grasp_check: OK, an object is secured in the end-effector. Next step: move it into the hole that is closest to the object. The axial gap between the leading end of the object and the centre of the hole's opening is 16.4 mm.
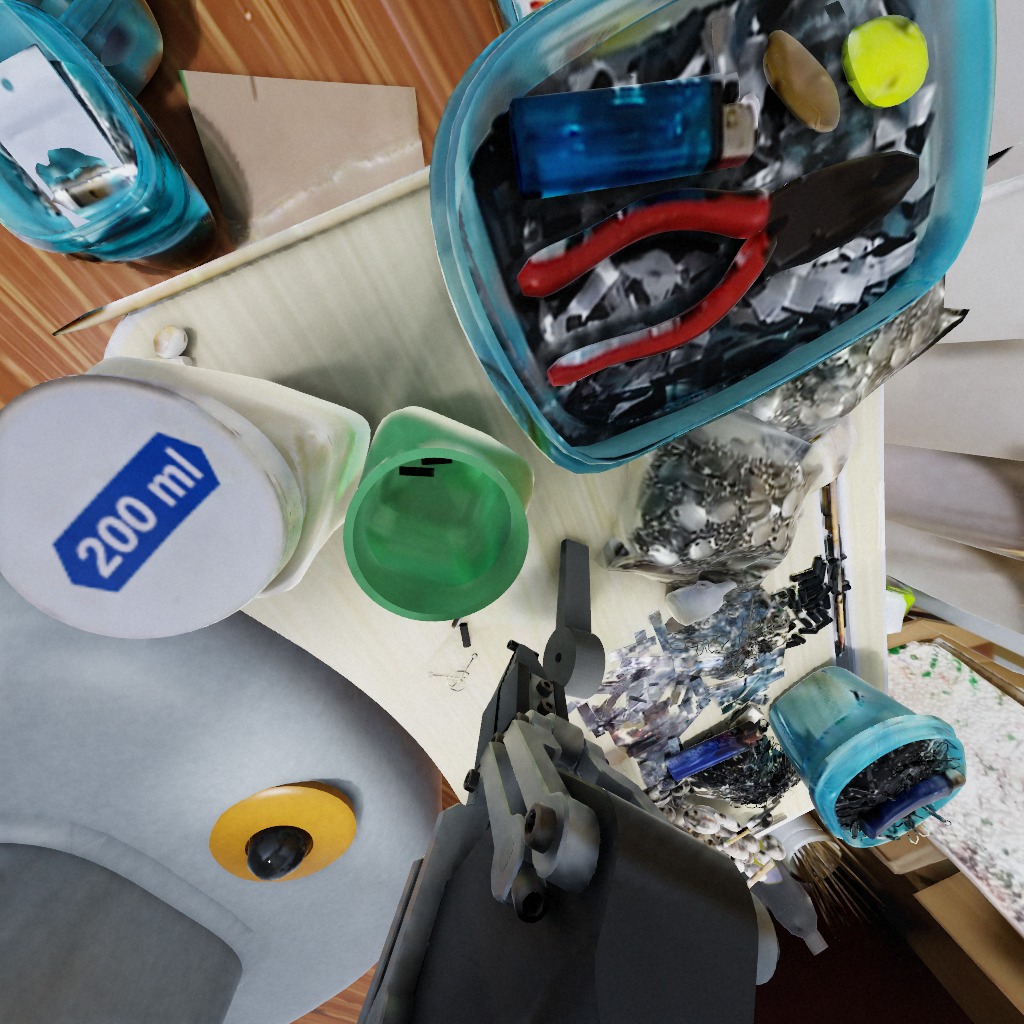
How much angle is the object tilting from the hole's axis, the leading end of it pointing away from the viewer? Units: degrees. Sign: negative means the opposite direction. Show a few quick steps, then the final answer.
Leading end at [536, 657]
10 mm back along its center line: [518, 648]
If it were straight, that would be at [517, 652]
The difference has a component of 0.5 px away from the viewer
At about 0.9 px/mm, that's 0.5 / 0.9 = 0.6 mm
Its back end leans asin(0.6 / 10) = 3° that way, so its leading end points toward the viewer
Final answer: -3
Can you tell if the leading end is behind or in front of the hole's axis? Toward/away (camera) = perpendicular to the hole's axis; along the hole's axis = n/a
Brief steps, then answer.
Leading end at [536, 657], hole at [558, 657]
Gap along the axis ≈ 16.4 mm
Pushed straight in, it lands at [565, 664]
Its miss has a component of 8.4 px toward the viewer
Scale that way ≈ 1.06 px/mm
Offset = 8.4 / 1.06 = 7.9 mm
Final answer: in front
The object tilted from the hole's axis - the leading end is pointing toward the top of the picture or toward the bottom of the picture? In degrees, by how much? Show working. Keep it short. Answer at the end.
Leading end at [536, 657]
10 mm back along its center line: [518, 648]
If it were straight, that would be at [517, 652]
The difference has a component of 4.6 px toward the top of the picture
At about 2.29 px/mm, that's 4.6 / 2.29 = 2.0 mm
Its back end leans asin(2.0 / 10) = 12° that way, so its leading end points toward the bottom of the picture
Final answer: 12° down
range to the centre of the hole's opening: 20.2 cm
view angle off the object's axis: 66°
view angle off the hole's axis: 60°
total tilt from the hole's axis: 12°
